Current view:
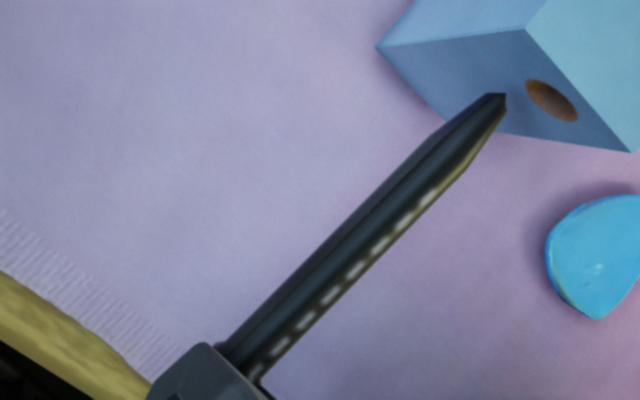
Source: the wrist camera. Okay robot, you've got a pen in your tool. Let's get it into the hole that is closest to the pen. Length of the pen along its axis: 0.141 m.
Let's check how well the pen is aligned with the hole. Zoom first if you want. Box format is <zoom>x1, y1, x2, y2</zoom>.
<zoom>350, 0, 620, 270</zoom>
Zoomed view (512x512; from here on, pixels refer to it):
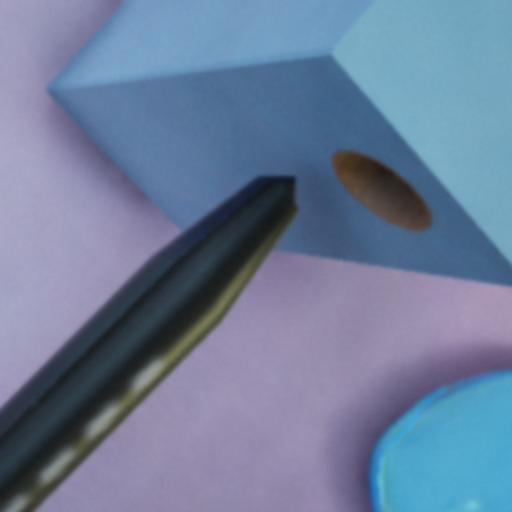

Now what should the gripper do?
Tilt the pen's rear end 3° to the right and 2° nearer to the camera, pivoting on its leading end. Shift the pen 0.77 cm to the right and 0.25 cm nearer to the camera. Then guide it straight in.

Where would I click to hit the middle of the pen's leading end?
(295, 176)

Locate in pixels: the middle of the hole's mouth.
(380, 190)

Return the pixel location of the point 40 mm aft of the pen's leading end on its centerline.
(33, 442)

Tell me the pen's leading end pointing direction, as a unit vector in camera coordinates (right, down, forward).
[0.70, -0.71, -0.01]

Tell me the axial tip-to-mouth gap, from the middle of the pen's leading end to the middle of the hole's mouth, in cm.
0.36 cm

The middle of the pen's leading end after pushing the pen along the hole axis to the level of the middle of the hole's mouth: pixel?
(317, 151)

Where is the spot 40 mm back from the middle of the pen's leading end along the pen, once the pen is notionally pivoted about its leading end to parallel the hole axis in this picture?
(48, 455)
